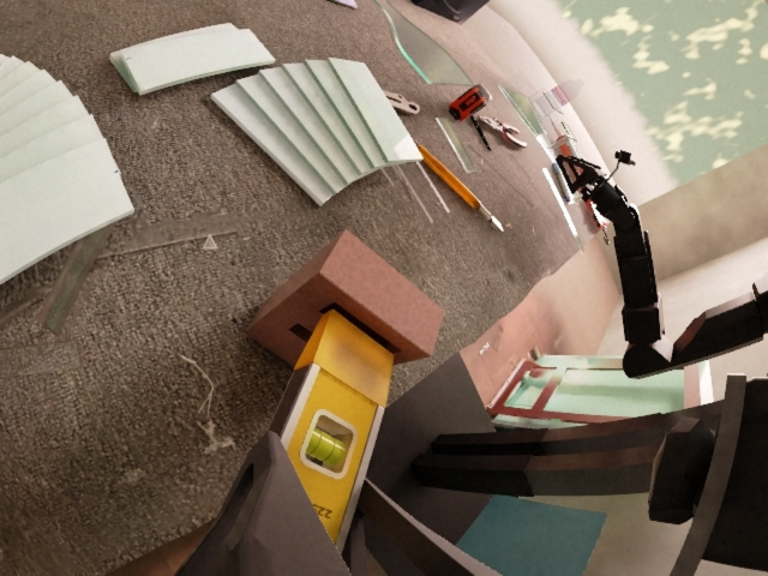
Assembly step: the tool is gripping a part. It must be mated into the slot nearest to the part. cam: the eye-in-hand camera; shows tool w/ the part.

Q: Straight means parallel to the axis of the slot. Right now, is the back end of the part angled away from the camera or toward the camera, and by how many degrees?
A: Toward the camera, 7 degrees
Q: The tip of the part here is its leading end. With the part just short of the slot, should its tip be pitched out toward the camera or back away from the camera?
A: Out toward the camera
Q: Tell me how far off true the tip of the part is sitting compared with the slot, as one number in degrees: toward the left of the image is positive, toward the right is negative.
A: 3°
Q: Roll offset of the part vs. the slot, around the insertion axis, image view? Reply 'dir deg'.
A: cw 3
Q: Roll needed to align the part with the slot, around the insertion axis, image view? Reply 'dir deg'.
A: ccw 3
